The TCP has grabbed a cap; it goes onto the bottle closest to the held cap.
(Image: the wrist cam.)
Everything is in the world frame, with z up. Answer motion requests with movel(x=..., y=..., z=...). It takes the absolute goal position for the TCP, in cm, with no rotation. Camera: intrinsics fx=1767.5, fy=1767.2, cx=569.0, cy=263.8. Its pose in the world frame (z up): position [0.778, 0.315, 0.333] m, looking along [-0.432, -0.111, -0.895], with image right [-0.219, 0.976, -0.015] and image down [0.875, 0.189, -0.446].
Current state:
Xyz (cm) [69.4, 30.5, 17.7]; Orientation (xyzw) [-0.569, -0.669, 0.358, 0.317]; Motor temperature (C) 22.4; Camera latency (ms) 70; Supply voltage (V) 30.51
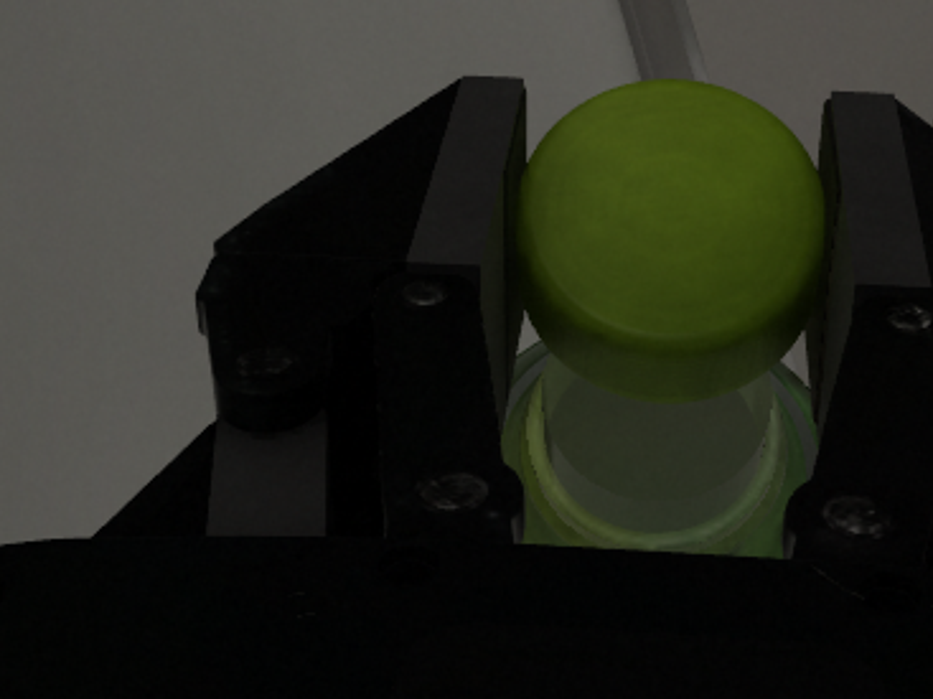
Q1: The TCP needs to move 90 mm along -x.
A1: movel(x=60.4, y=30.5, z=17.7)
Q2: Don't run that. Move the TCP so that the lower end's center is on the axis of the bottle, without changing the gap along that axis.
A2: movel(x=69.8, y=30.5, z=17.7)
